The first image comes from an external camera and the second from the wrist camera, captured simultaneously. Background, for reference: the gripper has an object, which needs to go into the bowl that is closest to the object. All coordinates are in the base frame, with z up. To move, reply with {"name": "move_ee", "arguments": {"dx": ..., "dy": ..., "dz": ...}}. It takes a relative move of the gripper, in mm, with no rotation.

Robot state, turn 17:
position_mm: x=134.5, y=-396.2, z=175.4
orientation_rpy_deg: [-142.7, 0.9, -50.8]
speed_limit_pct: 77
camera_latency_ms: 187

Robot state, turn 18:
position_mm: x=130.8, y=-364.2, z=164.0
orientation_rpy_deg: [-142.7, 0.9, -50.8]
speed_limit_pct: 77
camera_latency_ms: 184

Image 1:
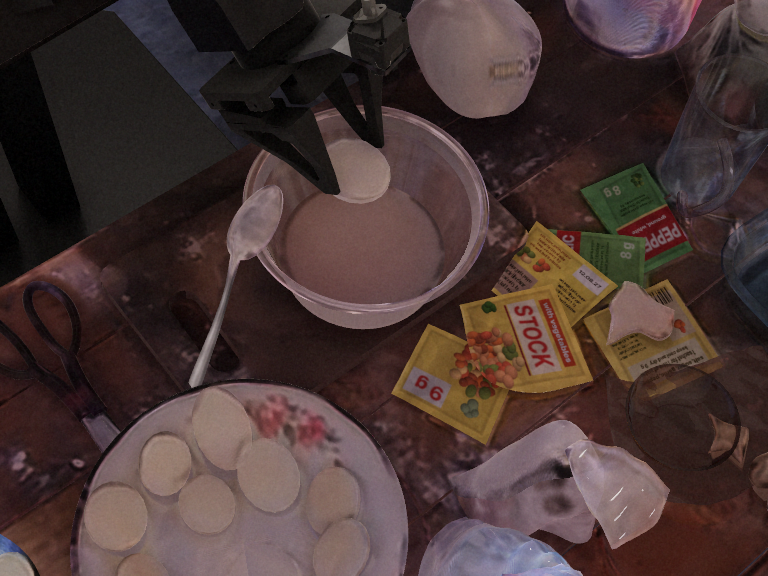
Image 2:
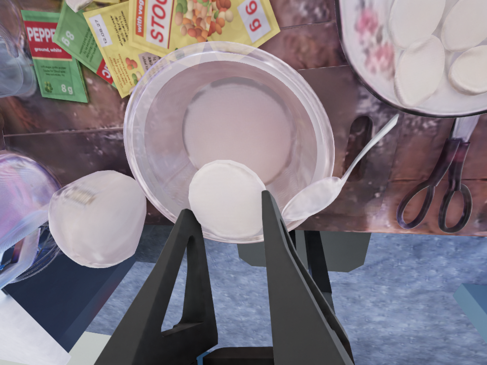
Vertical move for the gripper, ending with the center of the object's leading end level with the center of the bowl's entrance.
{"name": "move_ee", "arguments": {"dx": 0.0, "dy": 0.0, "dz": -58.6}}

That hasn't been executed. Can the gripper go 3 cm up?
{"name": "move_ee", "arguments": {"dx": 0.0, "dy": 0.0, "dz": 30.0}}
